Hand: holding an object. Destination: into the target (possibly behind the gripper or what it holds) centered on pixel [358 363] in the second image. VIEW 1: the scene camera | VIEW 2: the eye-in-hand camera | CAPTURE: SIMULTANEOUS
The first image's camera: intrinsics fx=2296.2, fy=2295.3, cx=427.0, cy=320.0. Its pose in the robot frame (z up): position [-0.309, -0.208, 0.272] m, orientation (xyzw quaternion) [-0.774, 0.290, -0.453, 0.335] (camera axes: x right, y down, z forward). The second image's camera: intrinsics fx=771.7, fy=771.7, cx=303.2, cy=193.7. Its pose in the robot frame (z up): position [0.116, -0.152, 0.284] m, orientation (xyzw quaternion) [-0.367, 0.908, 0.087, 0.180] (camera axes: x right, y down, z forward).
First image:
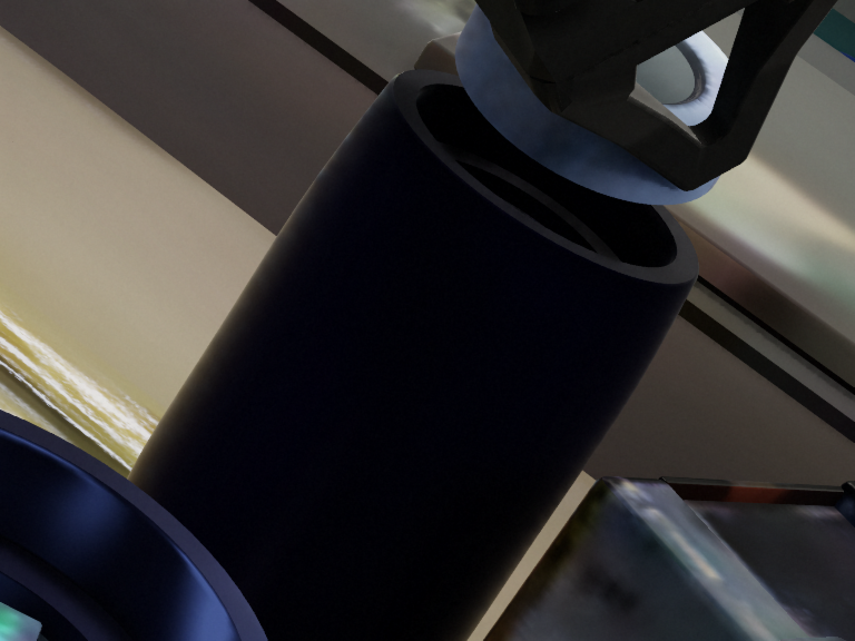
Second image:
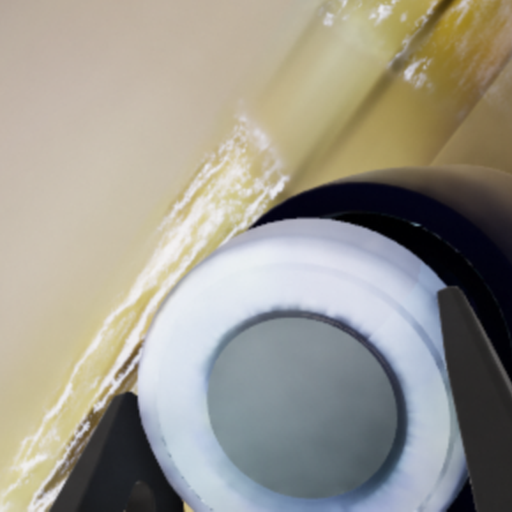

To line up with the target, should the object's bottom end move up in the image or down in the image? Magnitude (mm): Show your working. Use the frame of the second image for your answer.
Leading end at (315, 375), target at (358, 363)
Gap along the axis ≈ 15.8 mm
Pushed straight in, it lands at (344, 356)
Its miss has a component of 6.1 px up in the image
Scale that way ≈ 4.85 px/mm
Offset = 6.1 / 4.85 = 1.3 mm
Final answer: down, 1.3 mm

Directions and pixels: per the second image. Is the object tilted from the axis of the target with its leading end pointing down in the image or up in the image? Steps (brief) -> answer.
Leading end at (315, 375)
10 mm back along its center line: (304, 398)
If it were straight, that would be at (294, 388)
The difference has a component of 9.1 px down in the image
At about 5.69 px/mm, that's 9.1 / 5.69 = 1.6 mm
Its back end leans asin(1.6 / 10) = 9° that way, so its leading end points up in the image
Final answer: up
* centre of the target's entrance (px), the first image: (547, 173)
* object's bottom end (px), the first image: (589, 105)
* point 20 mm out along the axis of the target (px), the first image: (599, 93)
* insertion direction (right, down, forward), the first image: [-0.51, 0.78, 0.37]
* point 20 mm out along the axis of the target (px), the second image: (322, 389)
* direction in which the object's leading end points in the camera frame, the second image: [0.21, -0.19, 0.96]
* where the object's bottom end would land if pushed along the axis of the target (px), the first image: (548, 168)

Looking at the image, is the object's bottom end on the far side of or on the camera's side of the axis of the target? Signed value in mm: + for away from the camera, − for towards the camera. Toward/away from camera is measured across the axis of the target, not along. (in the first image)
3.2
